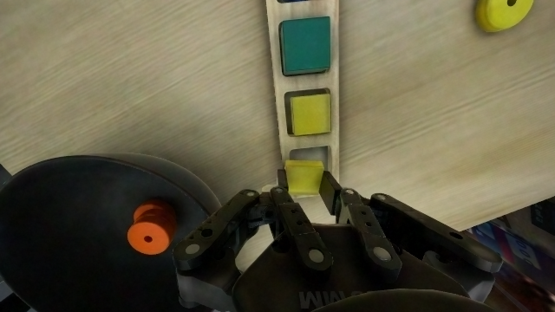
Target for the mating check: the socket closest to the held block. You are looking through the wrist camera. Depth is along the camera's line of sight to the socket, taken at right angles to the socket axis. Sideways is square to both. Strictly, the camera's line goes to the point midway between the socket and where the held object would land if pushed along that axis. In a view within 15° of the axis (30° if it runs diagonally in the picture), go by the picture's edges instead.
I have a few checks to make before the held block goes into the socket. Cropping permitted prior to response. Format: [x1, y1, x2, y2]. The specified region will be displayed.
[240, 110, 350, 220]
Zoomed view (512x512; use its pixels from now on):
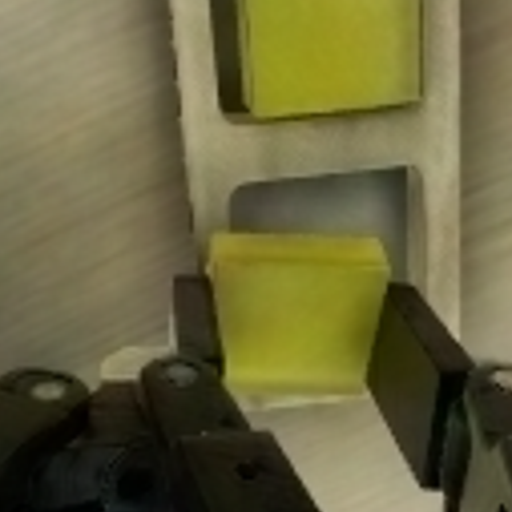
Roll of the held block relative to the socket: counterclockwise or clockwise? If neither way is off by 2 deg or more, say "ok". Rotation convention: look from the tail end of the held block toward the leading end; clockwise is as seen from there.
clockwise
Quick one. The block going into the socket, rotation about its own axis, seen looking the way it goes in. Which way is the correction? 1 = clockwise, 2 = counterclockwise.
2
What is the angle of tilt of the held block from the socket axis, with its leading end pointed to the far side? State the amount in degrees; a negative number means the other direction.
-13
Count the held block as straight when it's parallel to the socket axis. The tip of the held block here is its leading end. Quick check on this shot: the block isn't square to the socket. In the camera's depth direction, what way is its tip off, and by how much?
Toward the camera, 13°
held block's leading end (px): (284, 299)
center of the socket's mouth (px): (329, 267)
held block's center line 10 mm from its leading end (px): (291, 331)
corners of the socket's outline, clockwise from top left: (225, 185), (424, 163), (427, 344), (240, 364)
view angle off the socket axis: 24 deg
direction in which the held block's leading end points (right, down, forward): [-0.02, -0.53, 0.85]
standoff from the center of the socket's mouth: 5.0 mm
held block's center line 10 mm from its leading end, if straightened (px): (293, 320)
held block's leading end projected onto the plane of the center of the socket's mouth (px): (280, 290)
